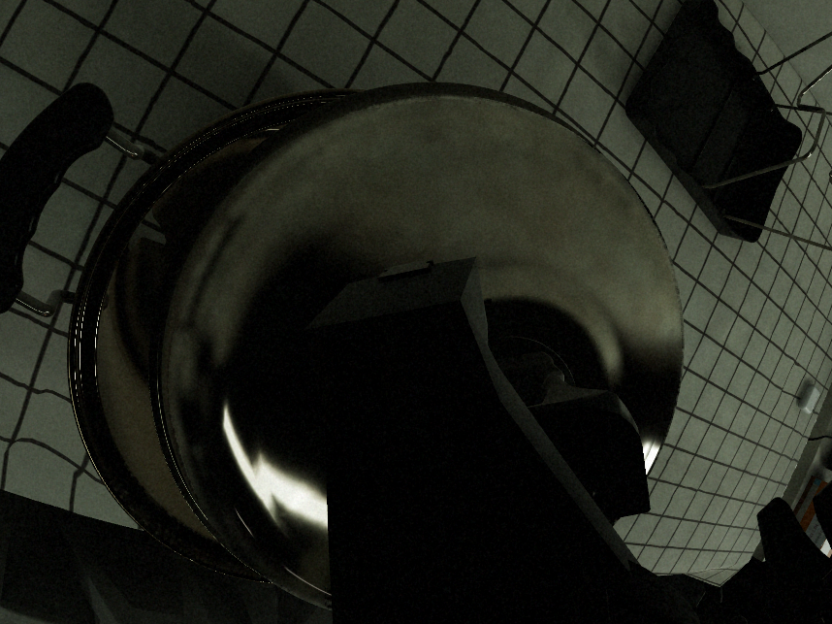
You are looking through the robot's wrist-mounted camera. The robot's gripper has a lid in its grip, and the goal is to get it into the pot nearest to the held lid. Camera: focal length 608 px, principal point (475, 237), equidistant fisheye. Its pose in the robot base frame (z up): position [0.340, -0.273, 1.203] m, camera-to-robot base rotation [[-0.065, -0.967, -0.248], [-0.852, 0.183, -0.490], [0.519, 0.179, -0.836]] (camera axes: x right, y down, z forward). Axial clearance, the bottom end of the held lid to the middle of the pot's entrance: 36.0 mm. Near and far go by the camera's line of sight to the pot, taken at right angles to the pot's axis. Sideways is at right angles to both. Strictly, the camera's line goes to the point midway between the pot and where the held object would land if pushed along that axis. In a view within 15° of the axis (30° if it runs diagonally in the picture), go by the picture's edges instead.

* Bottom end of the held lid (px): (447, 377)
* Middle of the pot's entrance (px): (349, 371)
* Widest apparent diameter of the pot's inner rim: 507 px
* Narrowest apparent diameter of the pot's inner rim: 458 px
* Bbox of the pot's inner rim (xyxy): [74, 96, 560, 579]
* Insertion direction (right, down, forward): [-0.52, -0.18, 0.84]
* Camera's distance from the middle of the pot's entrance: 25.3 cm
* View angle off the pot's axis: 30.1°
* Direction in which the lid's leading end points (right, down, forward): [-0.42, -0.09, 0.90]
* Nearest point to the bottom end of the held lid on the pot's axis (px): (383, 408)
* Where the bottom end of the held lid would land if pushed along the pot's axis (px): (406, 345)
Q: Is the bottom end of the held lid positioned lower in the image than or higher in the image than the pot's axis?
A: Higher
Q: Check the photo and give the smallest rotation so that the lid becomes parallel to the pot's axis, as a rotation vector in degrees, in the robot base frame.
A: [6, -6, 0]
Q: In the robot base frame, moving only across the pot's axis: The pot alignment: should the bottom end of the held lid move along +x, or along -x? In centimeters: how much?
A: 0.43 cm -x
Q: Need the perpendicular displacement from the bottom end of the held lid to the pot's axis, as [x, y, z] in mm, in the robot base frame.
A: [-4.3, 26.9, 0.0]
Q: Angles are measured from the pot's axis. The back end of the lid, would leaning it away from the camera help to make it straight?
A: Yes
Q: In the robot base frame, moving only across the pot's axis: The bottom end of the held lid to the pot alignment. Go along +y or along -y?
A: +y
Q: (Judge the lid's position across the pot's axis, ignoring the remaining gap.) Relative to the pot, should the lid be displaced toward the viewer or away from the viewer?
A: Toward the viewer
